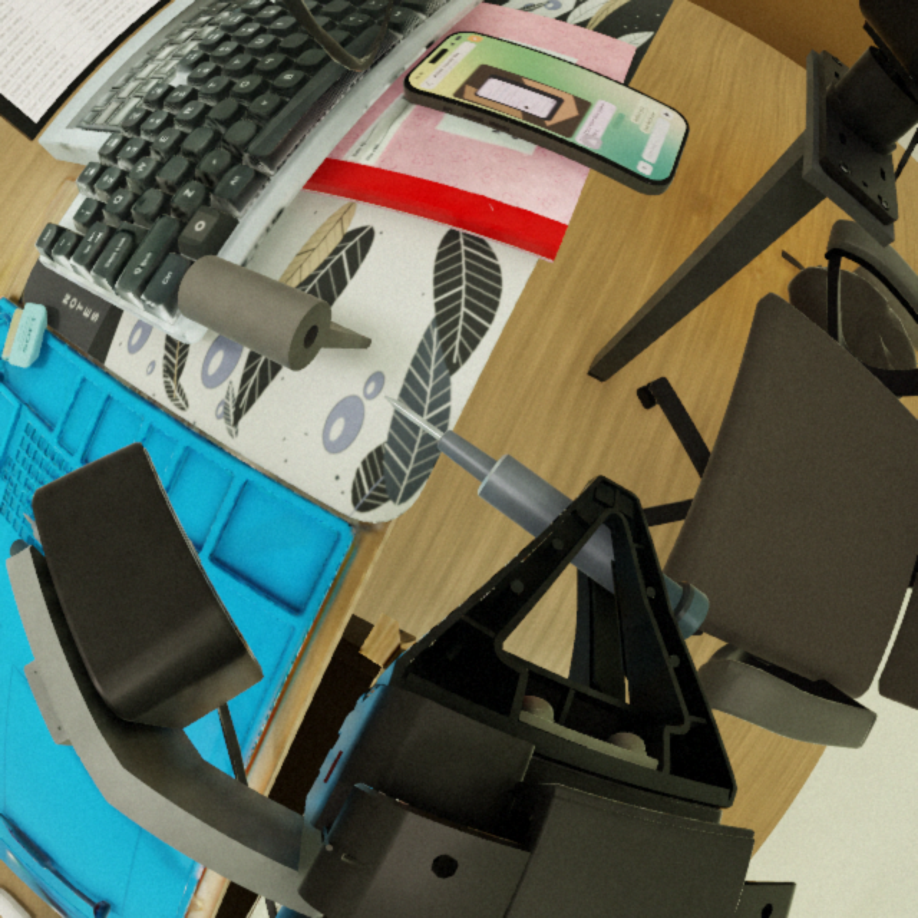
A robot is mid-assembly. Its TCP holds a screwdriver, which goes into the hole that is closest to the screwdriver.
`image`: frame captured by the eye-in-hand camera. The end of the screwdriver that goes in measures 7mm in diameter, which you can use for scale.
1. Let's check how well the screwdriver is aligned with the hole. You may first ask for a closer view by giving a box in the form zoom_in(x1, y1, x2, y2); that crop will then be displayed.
zoom_in(250, 260, 500, 510)
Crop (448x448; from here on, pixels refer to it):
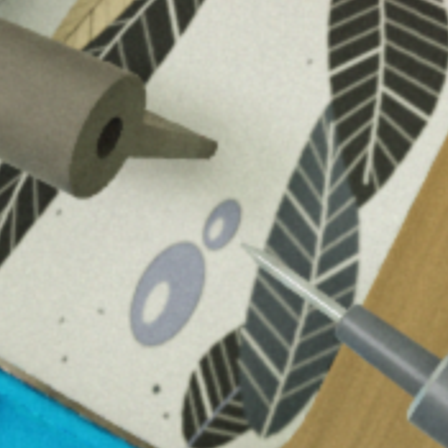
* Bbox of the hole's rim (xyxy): [96, 116, 122, 158]

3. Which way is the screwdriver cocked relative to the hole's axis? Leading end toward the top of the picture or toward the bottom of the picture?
Up

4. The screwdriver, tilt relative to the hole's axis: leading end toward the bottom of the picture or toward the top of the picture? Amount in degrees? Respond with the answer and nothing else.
9° up
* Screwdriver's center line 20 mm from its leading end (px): [344, 317]

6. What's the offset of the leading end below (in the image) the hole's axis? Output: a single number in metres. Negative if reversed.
0.0062

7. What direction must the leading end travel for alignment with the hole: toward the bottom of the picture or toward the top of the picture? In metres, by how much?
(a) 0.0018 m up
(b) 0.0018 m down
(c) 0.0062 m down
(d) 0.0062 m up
d
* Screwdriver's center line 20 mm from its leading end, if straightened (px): [356, 300]
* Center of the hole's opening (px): [109, 137]
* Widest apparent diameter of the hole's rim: 46 px
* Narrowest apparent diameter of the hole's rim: 19 px
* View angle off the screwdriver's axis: 70°
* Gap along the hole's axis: 0.0302 m
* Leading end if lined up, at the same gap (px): [264, 211]
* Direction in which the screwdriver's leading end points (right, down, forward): [-0.80, -0.58, 0.13]

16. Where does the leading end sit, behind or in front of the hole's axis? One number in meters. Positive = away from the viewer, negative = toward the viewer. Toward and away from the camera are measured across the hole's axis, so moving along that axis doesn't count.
-0.0042

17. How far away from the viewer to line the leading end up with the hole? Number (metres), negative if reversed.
0.0042
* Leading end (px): [241, 243]

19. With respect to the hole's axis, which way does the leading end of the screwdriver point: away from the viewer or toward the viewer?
Away
